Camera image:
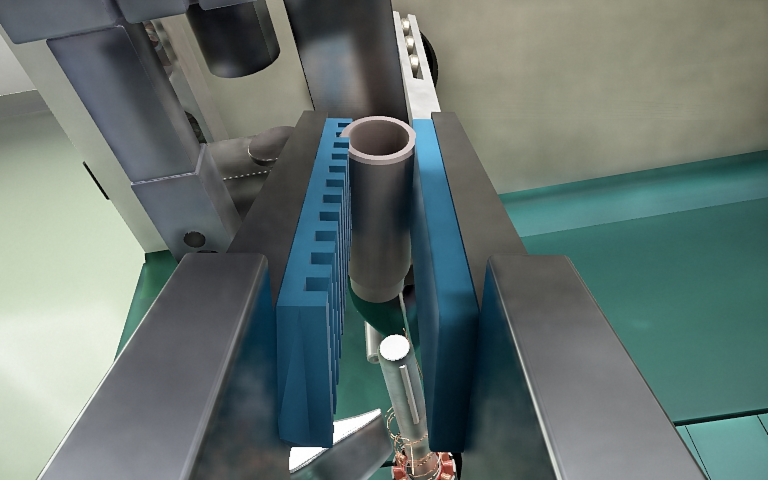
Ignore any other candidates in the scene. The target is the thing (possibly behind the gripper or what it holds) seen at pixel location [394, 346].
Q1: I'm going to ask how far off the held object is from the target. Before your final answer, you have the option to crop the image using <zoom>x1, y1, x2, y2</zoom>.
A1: <zoom>190, 170, 480, 460</zoom>
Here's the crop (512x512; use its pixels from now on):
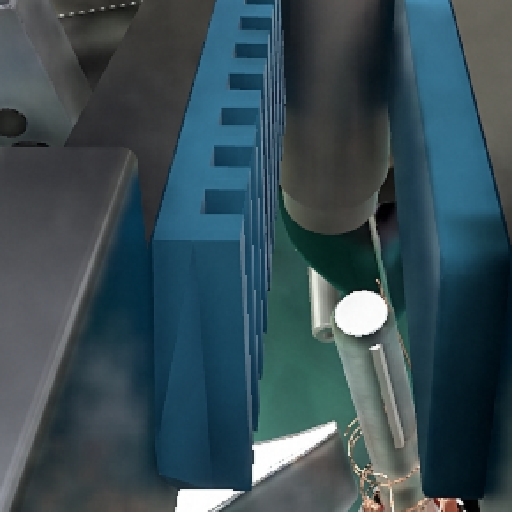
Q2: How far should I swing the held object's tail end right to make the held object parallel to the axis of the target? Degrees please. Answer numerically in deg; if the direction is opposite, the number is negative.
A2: -9
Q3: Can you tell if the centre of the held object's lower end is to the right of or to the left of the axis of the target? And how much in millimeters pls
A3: Left, 0.1 mm
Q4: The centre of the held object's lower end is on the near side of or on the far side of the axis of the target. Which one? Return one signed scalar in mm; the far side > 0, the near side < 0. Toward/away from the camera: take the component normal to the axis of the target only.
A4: -0.3
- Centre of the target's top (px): (360, 312)
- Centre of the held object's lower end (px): (330, 197)
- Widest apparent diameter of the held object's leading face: 95 px
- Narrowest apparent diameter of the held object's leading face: 72 px
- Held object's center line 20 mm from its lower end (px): (331, 44)
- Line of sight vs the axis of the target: 35 degrees
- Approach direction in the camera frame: [0.15, 0.69, 0.71]
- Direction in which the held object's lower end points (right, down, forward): [-0.01, 0.70, 0.71]
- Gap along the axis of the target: 20.7 mm
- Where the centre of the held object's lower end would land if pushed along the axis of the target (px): (360, 314)
